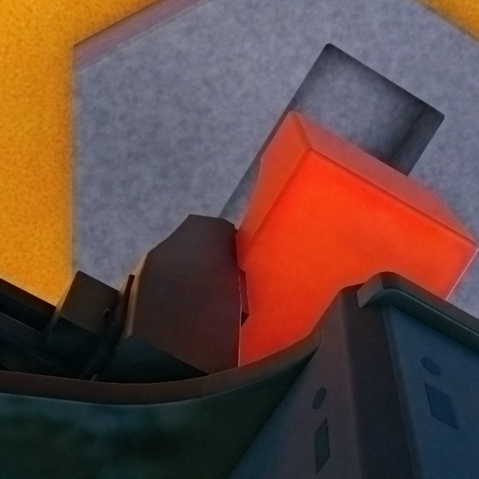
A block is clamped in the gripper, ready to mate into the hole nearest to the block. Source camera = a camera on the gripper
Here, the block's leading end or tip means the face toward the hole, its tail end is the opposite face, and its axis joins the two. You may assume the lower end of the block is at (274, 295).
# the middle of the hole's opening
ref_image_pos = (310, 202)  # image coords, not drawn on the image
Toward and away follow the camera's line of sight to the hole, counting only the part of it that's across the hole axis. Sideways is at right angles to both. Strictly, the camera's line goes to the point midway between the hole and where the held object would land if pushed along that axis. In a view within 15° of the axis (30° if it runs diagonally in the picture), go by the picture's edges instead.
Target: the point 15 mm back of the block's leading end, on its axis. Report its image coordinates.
(281, 330)
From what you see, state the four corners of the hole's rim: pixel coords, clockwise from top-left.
(327, 41), (446, 115), (293, 354), (169, 293)
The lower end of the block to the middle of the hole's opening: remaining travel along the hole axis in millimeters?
32 mm
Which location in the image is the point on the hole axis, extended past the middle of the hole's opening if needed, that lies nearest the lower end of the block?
(349, 260)
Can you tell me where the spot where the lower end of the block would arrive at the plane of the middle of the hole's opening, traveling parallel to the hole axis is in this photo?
(246, 232)
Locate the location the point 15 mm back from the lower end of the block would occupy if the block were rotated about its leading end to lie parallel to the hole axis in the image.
(291, 333)
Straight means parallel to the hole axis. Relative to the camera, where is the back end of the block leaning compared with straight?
Toward the camera
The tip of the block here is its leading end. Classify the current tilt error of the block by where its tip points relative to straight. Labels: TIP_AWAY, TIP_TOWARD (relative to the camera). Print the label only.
TIP_AWAY
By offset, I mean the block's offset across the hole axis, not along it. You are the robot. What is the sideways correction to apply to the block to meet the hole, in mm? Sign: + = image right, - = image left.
+14 mm
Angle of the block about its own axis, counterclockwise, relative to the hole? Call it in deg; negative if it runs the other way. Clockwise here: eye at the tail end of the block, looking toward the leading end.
1
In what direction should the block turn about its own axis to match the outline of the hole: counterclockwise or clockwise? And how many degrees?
1° clockwise
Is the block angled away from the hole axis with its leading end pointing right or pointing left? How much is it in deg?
4° right
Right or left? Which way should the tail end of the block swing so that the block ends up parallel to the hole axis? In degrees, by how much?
4° right
